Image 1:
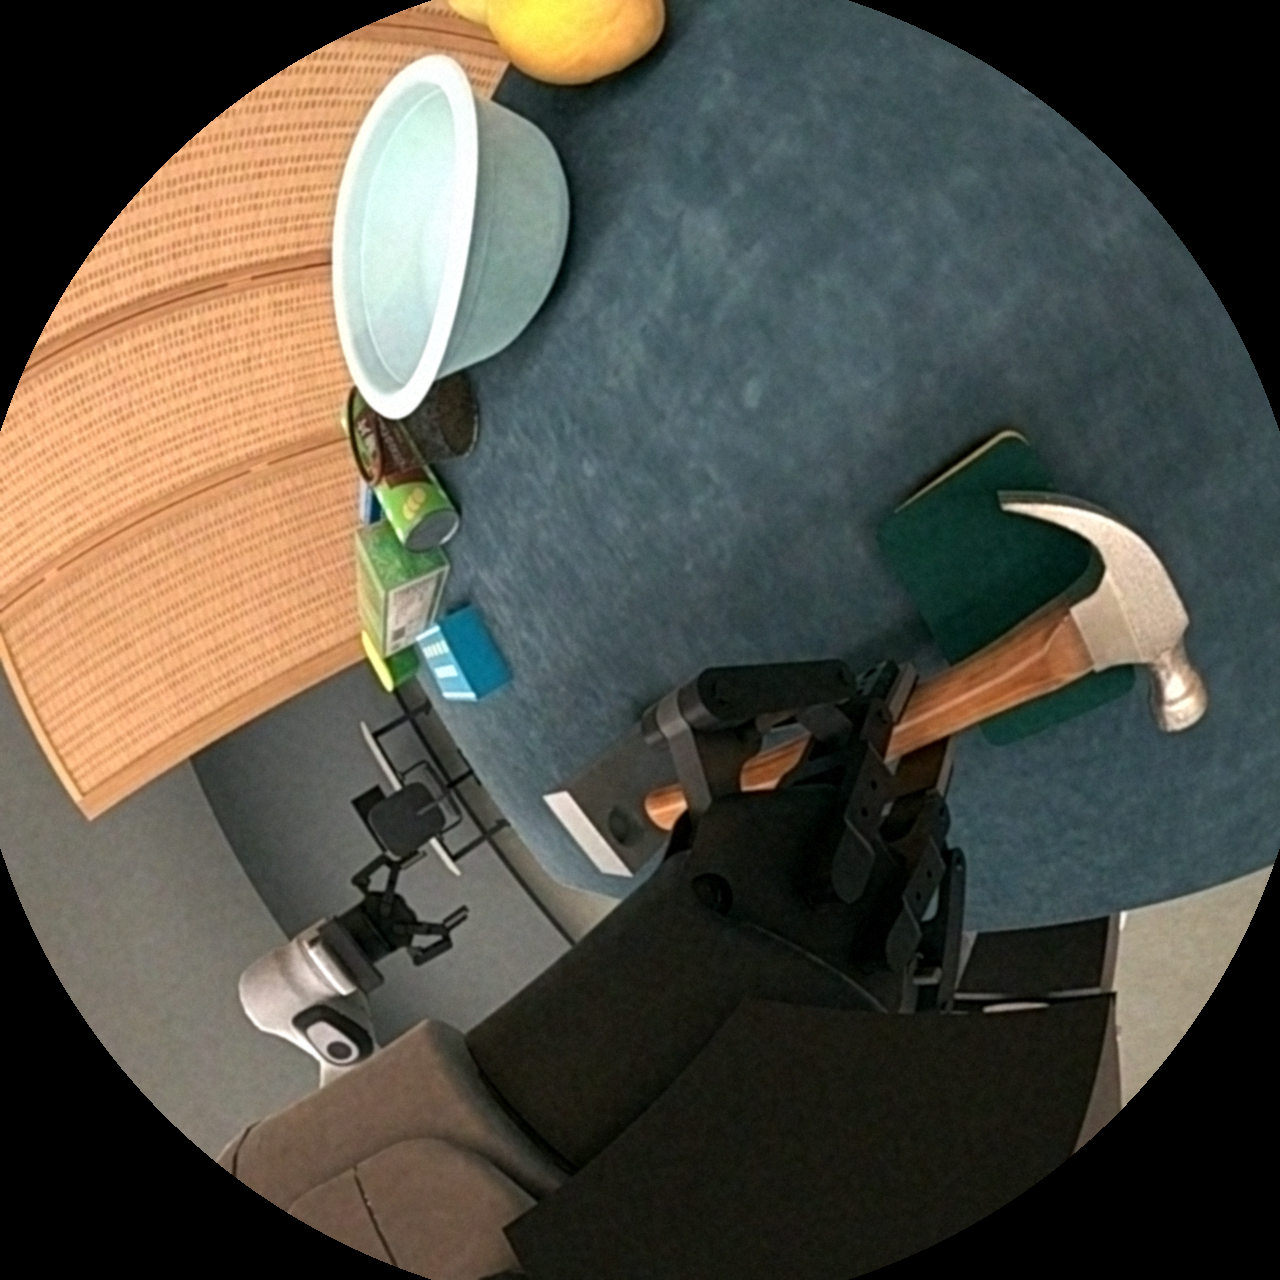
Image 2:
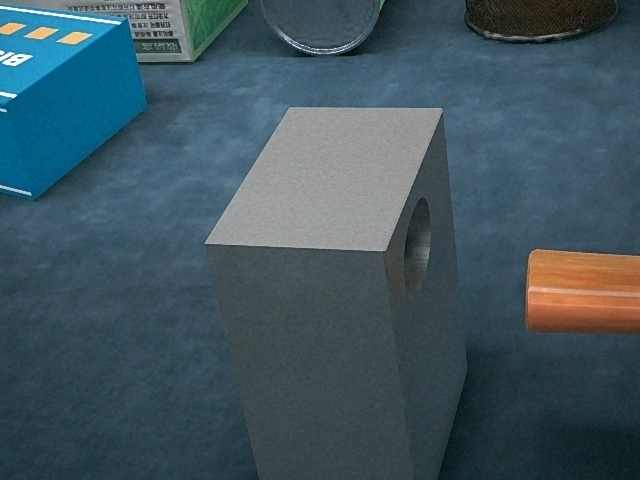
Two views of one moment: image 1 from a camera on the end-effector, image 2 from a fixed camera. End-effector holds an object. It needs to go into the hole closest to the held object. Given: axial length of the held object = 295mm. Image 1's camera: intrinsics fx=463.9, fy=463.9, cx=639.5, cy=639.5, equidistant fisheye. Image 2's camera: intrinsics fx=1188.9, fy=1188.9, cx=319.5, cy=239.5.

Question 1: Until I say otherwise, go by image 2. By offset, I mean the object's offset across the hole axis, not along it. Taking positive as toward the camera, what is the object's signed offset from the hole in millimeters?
-8.7 mm
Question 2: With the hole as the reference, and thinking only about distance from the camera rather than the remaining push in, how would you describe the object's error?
Further from the camera than the target
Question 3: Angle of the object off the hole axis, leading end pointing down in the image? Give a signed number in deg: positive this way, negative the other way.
+1
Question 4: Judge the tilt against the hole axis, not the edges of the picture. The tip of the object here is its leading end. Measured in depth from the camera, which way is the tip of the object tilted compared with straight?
Toward the camera
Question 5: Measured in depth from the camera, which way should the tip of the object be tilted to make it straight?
Away from the camera
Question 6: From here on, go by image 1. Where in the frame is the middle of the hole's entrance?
(625, 825)
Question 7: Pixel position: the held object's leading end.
(660, 810)
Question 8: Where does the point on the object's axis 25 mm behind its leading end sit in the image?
(681, 804)
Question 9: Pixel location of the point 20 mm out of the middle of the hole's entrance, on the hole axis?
(639, 825)
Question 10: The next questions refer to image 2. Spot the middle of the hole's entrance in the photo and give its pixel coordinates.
(417, 247)
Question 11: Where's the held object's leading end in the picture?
(527, 290)
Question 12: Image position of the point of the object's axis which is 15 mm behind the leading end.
(581, 292)
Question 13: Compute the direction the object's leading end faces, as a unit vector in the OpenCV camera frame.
[-0.98, -0.03, 0.21]
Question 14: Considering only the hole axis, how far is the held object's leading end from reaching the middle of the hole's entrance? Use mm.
30.4 mm
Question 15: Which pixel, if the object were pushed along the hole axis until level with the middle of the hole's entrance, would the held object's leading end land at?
(423, 285)
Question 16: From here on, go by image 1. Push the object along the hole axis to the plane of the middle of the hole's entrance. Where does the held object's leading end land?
(638, 812)
